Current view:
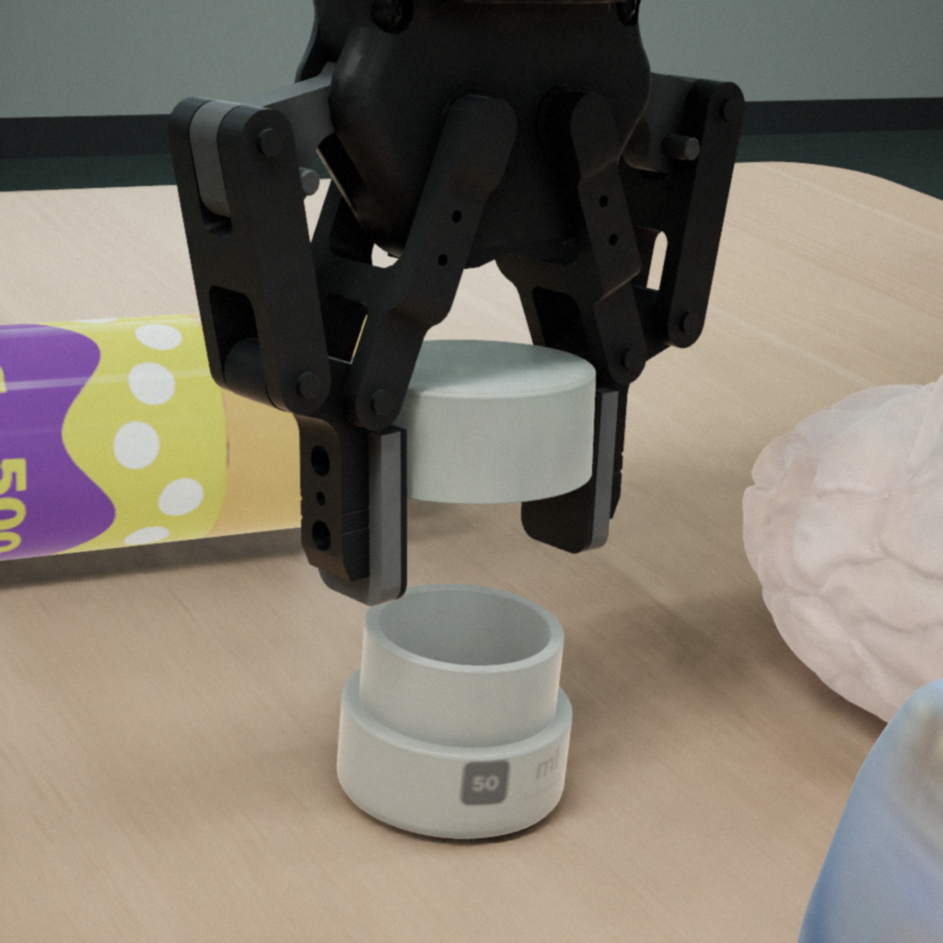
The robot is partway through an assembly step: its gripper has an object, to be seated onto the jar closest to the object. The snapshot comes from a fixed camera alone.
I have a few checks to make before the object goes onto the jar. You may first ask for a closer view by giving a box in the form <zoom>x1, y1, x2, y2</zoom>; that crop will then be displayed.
<zoom>250, 230, 770, 750</zoom>
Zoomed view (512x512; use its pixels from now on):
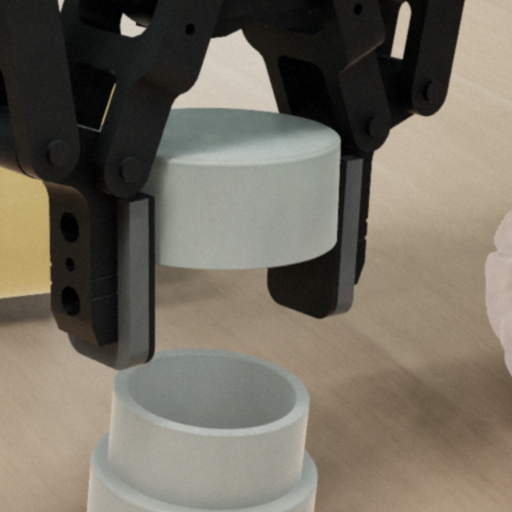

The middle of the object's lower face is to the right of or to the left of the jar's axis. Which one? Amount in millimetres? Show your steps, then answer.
Lower end at [215, 235], jar at [211, 389]
Gap along the axis ≈ 35.0 mm
Pushed straight on, it lands at [201, 379]
Its miss has a component of 11.1 px to the left
Scale that way ≈ 4.46 px/mm
Offset = 11.1 / 4.46 = 2.5 mm
=> left, 2.5 mm

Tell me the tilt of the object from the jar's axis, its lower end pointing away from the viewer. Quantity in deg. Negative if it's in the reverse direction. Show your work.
Lower end at [215, 235]
20 mm back along its center line: [217, 146]
If it were straight, that would be at [223, 149]
The difference has a component of 2.9 px away from the viewer
At about 1.5 px/mm, that's 2.9 / 1.5 = 1.9 mm
Its rear end leans asin(1.9 / 20) = 5° that way, so its lower end points toward the viewer
=> -5

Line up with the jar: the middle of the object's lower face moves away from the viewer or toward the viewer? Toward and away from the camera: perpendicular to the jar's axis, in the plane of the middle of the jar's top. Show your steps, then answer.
Lower end at [215, 235], jar at [211, 389]
Gap along the axis ≈ 35.0 mm
Pushed straight on, it lands at [201, 379]
Its miss has a component of 8.2 px away from the viewer
Scale that way ≈ 1.92 px/mm
Offset = 8.2 / 1.92 = 4.3 mm
=> toward

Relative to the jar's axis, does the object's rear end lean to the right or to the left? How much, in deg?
left, 4 degrees

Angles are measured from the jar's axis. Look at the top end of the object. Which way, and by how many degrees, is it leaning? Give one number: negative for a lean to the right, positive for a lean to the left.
+4°

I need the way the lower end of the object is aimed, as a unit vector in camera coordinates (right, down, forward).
[-0.02, 0.96, 0.27]

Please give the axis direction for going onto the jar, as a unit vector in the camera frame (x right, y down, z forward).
[-0.09, 0.93, 0.36]
